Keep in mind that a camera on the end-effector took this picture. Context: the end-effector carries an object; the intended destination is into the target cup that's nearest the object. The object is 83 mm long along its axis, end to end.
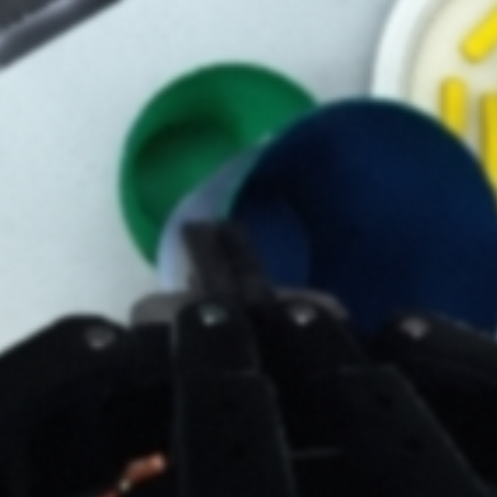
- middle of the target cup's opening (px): (238, 182)
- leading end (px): (236, 259)
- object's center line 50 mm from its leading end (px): (309, 269)
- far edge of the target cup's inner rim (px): (341, 210)
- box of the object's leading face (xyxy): [157, 176, 310, 342]
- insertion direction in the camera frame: [-0.03, -0.06, 1.00]
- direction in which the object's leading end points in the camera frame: [-0.15, 0.00, 0.99]
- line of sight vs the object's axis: 22°
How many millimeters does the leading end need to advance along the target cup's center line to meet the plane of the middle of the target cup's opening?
Unclear from this far: about 3 to 31 mm. A closer look would settle it.
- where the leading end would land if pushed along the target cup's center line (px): (225, 254)
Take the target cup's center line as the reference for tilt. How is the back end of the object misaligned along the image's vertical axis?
Tilted up
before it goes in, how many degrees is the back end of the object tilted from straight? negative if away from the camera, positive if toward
-6°
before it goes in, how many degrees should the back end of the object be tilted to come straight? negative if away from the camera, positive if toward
+6°
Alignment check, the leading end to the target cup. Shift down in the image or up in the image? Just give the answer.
up
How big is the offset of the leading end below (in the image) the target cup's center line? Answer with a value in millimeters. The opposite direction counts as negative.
23.6
